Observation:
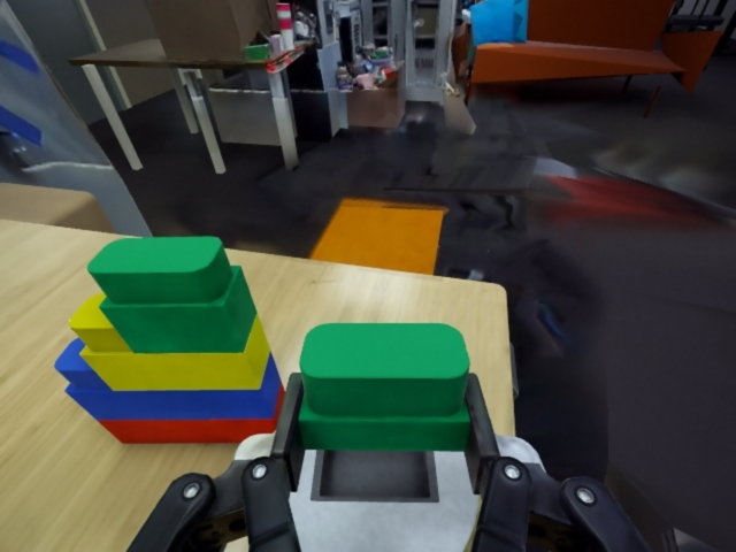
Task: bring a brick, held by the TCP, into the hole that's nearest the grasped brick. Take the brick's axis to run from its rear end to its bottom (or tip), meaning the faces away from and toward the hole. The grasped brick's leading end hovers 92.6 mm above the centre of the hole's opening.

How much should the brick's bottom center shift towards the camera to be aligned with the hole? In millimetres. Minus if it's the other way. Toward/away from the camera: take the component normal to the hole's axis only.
-14.6
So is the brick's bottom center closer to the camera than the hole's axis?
Yes
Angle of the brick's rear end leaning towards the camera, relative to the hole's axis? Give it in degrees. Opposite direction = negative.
-9
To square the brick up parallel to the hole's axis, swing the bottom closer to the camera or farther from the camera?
Farther
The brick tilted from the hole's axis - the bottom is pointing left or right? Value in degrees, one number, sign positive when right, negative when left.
-1
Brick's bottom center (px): (383, 415)
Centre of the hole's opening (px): (374, 466)
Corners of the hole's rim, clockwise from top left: (325, 438), (424, 439), (430, 497), (319, 496)
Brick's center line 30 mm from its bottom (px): (383, 365)
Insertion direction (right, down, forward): [0.03, 0.75, 0.66]
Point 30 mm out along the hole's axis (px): (373, 445)
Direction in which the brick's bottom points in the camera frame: [0.03, 0.84, 0.54]
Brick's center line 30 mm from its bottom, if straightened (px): (383, 375)
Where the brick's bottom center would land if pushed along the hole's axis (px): (384, 492)
